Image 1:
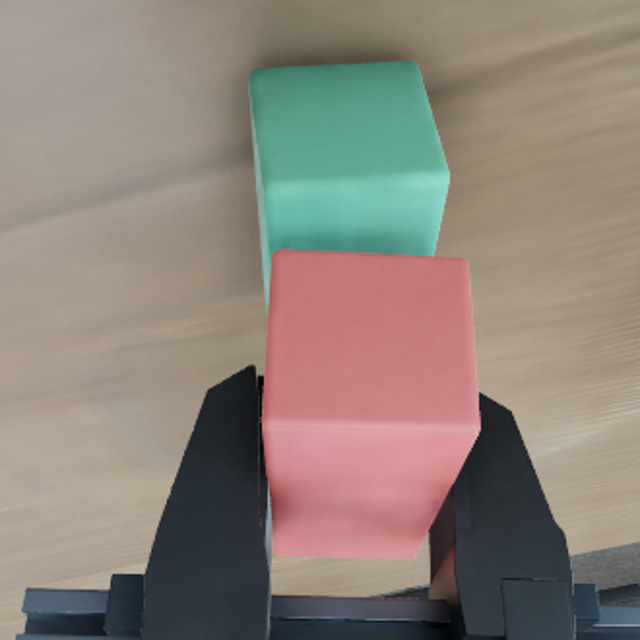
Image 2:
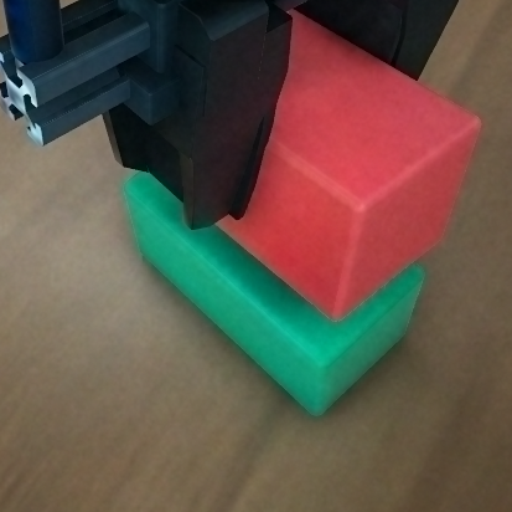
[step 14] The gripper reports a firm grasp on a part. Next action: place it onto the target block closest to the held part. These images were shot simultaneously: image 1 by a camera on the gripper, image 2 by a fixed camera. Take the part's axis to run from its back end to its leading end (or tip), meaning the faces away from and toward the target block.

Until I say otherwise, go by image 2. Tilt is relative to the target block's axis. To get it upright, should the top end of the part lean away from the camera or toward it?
toward
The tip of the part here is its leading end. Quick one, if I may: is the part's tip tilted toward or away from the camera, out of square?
Toward
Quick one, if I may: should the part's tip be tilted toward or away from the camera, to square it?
Away
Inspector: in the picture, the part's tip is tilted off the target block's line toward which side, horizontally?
Left
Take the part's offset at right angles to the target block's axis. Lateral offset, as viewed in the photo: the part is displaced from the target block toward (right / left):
Right
